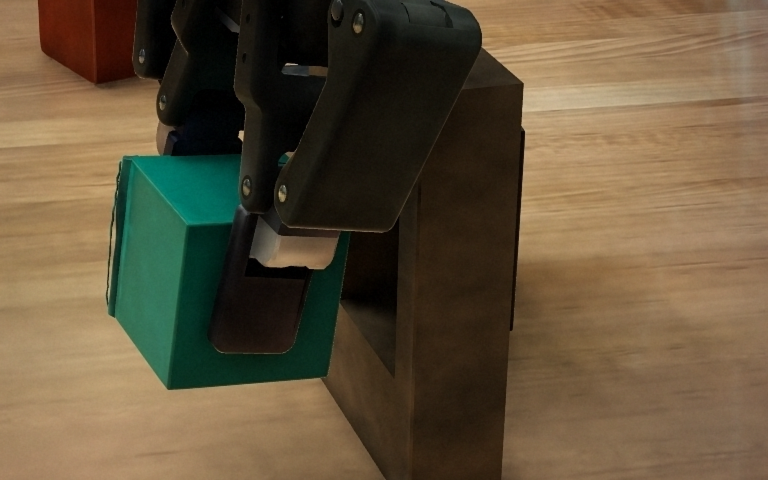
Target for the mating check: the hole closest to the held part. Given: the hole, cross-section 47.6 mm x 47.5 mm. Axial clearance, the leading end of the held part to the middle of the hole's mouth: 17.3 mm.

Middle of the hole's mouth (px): [367, 259]
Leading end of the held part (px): [306, 262]
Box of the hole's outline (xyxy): [338, 144, 399, 380]
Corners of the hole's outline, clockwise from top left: [340, 144], [399, 213], [394, 380], [338, 301]
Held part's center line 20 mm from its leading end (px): [235, 266]
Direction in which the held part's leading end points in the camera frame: [0.89, -0.04, 0.45]
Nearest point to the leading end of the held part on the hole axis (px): [304, 267]
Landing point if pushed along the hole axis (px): [369, 254]
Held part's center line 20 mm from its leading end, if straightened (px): [231, 272]
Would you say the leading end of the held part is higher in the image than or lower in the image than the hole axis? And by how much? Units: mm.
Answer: 1.3 mm higher
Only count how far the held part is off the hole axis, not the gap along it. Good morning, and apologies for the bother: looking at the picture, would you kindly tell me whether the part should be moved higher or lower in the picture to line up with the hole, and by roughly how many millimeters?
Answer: Lower, by 1.3 mm
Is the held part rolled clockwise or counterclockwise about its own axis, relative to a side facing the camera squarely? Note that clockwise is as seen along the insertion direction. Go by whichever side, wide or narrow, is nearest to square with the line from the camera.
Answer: Clockwise
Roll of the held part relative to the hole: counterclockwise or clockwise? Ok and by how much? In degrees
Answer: 1 degree clockwise
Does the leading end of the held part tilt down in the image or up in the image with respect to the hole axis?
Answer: Down
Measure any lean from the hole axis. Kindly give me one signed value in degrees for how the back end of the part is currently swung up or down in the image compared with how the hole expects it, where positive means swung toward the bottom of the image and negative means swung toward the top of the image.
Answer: -4°
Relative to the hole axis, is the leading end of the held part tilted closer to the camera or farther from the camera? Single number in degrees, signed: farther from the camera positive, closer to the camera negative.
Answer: +9
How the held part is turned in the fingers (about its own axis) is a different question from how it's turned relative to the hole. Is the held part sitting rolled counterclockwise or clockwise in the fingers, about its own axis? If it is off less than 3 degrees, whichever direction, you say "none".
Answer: none
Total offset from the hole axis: 2.7 mm
